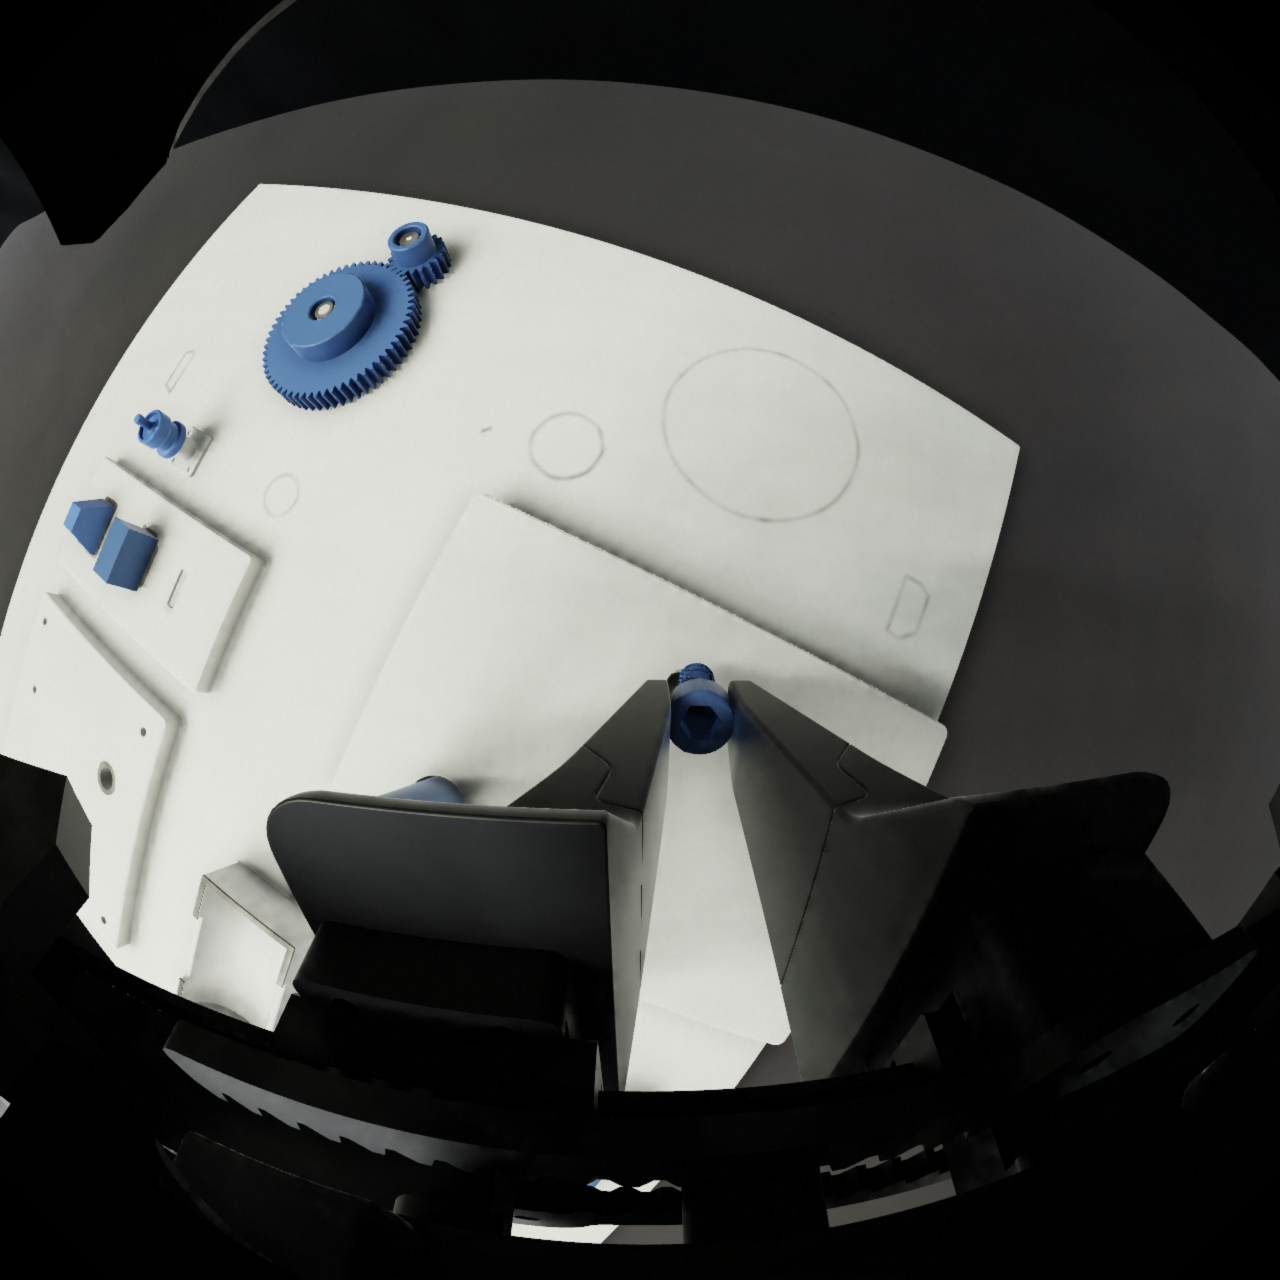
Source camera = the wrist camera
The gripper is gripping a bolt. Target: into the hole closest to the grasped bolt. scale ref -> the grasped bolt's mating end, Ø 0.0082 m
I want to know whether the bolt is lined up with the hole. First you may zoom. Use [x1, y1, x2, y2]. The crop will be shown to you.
[640, 610, 770, 740]
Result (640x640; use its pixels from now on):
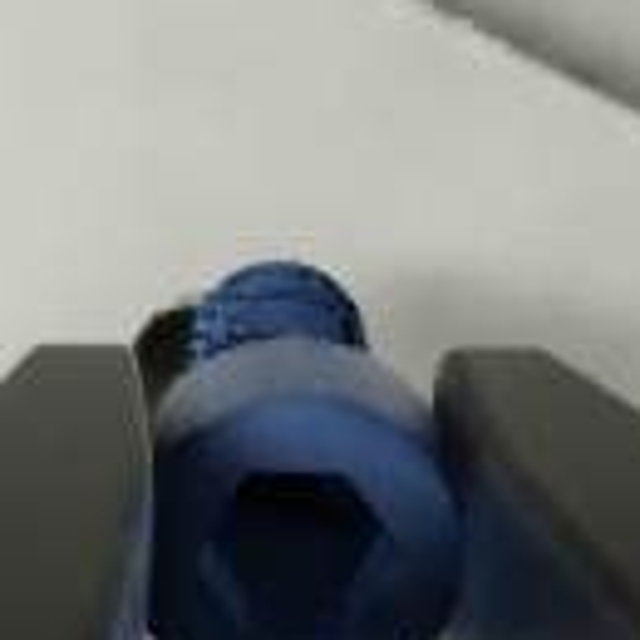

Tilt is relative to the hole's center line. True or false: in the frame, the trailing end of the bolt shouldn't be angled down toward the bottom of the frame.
True

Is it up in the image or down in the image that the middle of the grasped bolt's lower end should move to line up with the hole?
down

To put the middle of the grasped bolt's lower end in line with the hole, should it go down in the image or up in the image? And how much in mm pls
1.2 mm down

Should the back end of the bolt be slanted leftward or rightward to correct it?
It should be slanted rightward.

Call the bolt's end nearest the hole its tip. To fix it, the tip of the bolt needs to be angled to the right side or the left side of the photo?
It needs to be angled to the left side.
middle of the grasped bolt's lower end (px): (276, 341)
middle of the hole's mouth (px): (216, 377)
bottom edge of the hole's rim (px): (216, 465)
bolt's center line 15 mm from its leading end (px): (286, 444)

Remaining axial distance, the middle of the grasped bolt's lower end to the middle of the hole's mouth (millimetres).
Unclear from nearly end-on: probably 4 to 20 mm. A side view would help.
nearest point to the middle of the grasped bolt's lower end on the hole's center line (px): (244, 368)
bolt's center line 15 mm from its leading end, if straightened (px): (316, 326)
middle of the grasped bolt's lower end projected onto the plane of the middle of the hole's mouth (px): (245, 354)
